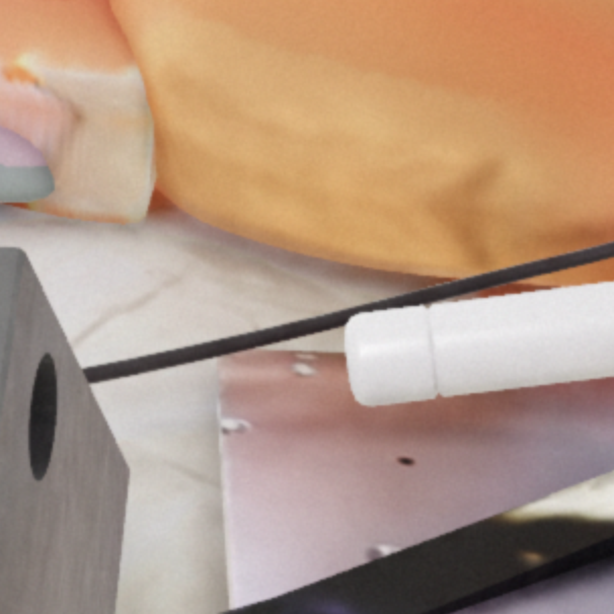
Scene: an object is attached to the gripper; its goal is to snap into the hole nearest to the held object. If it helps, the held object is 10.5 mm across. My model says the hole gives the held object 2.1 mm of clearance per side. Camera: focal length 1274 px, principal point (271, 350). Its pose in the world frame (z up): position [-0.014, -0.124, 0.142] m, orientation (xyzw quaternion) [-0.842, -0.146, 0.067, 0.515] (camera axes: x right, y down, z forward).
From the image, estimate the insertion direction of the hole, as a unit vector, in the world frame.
[-0.97, -0.26, 0.00]
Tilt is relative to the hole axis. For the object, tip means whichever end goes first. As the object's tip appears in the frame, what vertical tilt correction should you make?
Tip tilted up
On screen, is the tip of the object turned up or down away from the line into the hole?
down
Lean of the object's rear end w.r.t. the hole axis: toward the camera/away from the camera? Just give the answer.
toward
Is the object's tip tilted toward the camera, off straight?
No.
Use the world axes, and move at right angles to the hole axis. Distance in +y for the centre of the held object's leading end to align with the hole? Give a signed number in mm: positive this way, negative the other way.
-2.8
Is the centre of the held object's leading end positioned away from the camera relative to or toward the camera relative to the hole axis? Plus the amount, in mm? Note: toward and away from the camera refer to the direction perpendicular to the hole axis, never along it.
1.3 mm toward
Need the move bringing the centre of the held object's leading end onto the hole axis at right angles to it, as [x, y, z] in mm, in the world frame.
[0.8, -2.8, -7.9]
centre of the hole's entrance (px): (43, 417)
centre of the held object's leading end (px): (348, 361)
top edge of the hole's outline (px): (47, 352)
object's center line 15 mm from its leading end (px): (482, 345)
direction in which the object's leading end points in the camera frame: [-0.98, 0.12, 0.13]
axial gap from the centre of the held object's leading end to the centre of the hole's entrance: 34.4 mm
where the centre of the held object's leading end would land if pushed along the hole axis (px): (46, 343)
